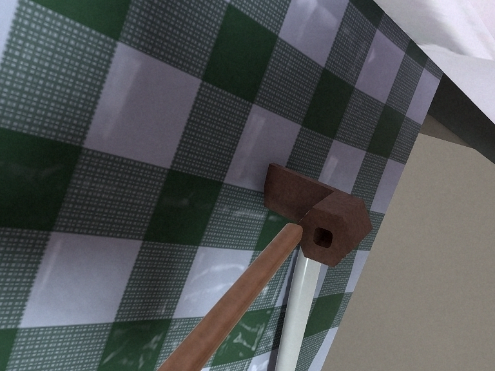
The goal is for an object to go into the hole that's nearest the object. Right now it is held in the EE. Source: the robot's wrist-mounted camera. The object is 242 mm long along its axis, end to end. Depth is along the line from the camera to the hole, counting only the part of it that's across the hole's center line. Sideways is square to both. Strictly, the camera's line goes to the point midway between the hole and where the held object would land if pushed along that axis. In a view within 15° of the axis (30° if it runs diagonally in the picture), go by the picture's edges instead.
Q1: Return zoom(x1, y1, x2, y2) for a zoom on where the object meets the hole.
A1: zoom(230, 190, 350, 310)
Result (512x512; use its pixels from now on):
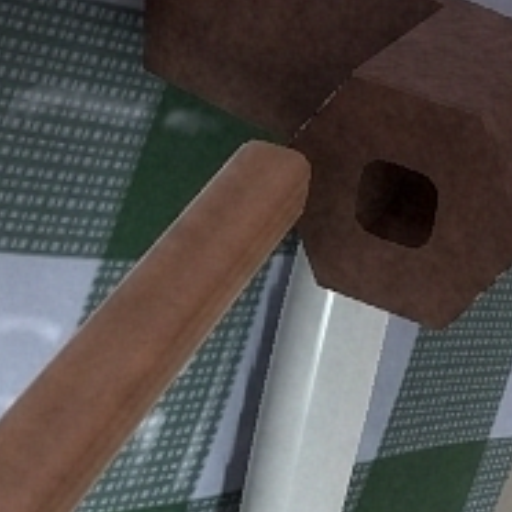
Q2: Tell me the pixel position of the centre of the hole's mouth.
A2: (396, 204)
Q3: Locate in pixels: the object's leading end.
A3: (275, 174)
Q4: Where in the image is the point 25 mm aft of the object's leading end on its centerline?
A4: (163, 310)
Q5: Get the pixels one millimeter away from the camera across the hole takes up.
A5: 10.7
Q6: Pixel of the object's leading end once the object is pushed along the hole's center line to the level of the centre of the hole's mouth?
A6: (306, 151)
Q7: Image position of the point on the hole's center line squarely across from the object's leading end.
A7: (367, 228)
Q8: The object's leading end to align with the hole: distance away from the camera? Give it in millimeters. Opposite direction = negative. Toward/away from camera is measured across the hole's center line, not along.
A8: -3.5
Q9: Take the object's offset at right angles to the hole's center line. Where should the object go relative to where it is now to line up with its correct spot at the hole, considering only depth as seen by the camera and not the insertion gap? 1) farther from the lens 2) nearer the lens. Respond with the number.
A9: 2
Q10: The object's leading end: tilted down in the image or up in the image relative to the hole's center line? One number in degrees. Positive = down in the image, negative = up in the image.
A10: -6.8
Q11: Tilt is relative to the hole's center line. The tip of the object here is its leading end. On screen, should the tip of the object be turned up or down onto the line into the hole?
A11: down
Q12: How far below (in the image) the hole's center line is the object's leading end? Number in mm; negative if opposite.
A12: -7.7
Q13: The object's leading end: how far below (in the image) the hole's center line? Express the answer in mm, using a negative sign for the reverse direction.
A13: -7.7
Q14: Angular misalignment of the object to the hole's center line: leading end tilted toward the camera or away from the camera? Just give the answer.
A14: away
